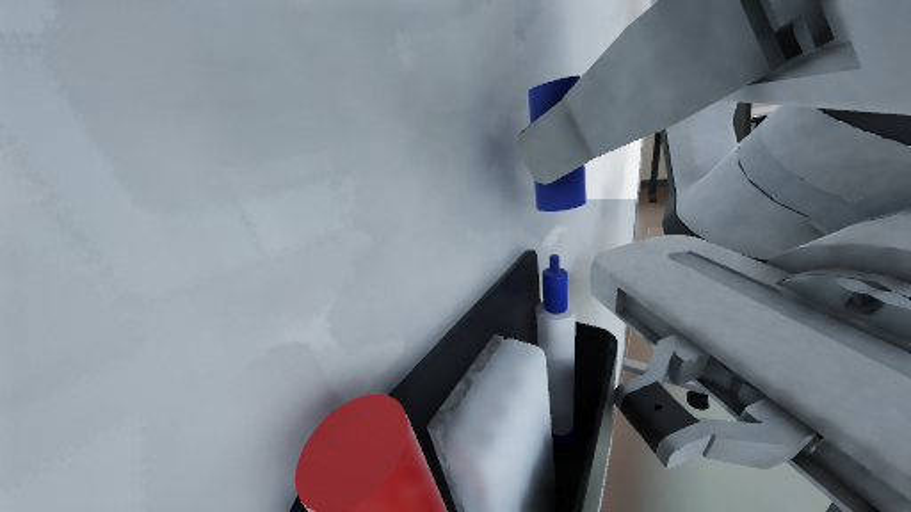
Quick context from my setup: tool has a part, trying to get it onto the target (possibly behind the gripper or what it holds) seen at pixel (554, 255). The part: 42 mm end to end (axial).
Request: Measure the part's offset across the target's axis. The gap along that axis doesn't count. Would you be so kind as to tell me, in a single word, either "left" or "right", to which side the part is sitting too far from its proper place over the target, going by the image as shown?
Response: right

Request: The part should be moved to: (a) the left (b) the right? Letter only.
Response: a

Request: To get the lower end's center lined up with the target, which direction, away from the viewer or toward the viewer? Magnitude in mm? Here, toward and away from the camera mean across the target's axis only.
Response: Away, 1.1 mm

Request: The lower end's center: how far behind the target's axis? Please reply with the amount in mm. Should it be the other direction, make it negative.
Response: -1.1

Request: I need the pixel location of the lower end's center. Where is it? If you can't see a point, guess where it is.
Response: (560, 204)

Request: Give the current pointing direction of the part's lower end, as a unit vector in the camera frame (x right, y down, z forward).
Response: [0.21, 0.90, 0.37]

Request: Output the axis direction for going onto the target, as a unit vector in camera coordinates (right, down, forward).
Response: [0.18, 0.90, 0.39]

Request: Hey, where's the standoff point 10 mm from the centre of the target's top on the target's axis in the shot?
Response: (553, 234)

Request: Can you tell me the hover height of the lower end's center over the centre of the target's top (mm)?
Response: 23.0 mm

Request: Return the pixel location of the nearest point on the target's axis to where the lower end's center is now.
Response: (552, 204)

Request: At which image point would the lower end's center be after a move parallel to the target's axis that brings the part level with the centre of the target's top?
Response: (561, 256)

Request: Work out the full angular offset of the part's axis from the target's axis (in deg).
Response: 2°
